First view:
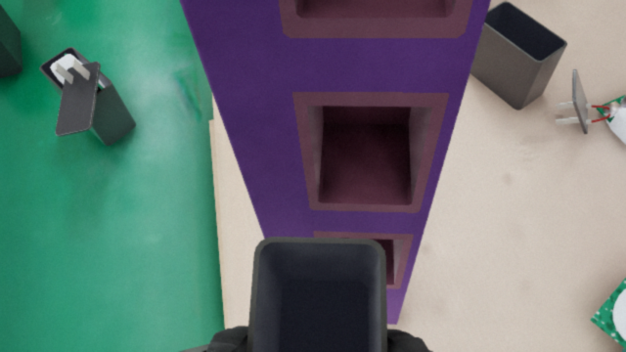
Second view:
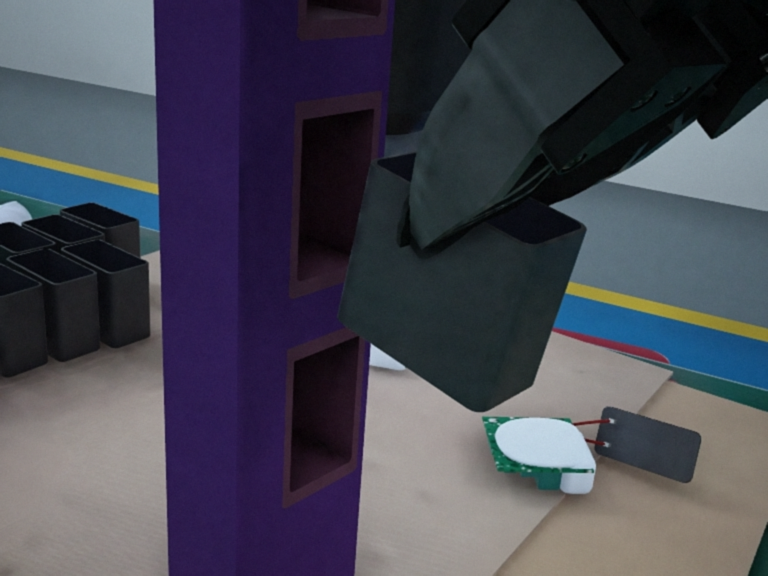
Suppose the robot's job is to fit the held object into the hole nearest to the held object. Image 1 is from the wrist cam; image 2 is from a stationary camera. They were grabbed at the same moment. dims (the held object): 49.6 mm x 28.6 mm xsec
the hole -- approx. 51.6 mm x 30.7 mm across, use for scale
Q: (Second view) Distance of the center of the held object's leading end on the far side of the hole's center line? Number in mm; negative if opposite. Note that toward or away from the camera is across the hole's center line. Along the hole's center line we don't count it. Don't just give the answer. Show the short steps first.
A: The second view: leading end at (381, 233), hole at (335, 195)
The first view: leading end at (323, 260), hole at (366, 162)
Let g be the gap along the axis, d the offset away from the second view's camera, and s the offset downward in the second view
s ≈ 6.1 mm
In the second view it looks 15.9 mm out along the axis: 0.74 g + 0.67 d - 0.01 s = 15.9
In the first view it looks -11.0 mm across the axis (right is positive): 0.9 d - 0.43 s = -11.0
Solving: g = 30.0 mm, d = -9.3 mm
Answer: -9.3
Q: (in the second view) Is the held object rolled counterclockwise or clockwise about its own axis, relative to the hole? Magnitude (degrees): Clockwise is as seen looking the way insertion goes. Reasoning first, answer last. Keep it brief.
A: Across its leading end, its midline runs from (364, 306) to (399, 153)
Matched to the hole, that would run from (365, 306) to (398, 153)
So it's rolled about 1° clockwise
Answer: clockwise, 1°
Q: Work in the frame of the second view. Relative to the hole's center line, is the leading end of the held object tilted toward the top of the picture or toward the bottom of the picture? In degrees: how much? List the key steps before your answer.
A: Leading end at (381, 233)
50 mm back along its center line: (520, 315)
If it were straight, that would be at (524, 287)
The difference has a component of 28.1 px toward the bottom of the picture
At about 3.89 px/mm, that's 28.1 / 3.89 = 7.2 mm
Its tail end leans asin(7.2 / 50) = 8° that way, so its leading end points toward the top of the picture
Answer: up, 8°
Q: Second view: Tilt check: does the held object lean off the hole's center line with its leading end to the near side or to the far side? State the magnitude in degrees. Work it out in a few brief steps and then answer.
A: If it were straight, the held object would be seen about 51° from end-on
It's seen about 57° from end-on
Its tail end leans 57 - 51 = 6° to the far side, so its leading end points to the near side
Answer: near side, 6°
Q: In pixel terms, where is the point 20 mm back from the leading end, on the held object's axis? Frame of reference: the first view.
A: (321, 340)
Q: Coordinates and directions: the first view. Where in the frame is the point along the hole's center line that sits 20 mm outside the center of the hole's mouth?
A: (365, 225)
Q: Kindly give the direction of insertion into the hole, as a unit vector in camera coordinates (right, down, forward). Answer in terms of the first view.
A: [0.06, -0.86, 0.51]
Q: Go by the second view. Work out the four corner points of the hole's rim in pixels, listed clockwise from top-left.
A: (302, 119), (374, 108), (364, 260), (296, 282)
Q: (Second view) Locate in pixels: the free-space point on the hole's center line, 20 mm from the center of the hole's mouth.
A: (382, 211)
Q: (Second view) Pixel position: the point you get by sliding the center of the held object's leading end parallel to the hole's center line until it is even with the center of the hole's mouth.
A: (310, 206)
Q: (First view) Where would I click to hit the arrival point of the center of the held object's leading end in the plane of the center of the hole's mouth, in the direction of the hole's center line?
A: (328, 165)
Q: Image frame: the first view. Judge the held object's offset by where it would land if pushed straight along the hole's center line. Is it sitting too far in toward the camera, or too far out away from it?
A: Too far out away from it
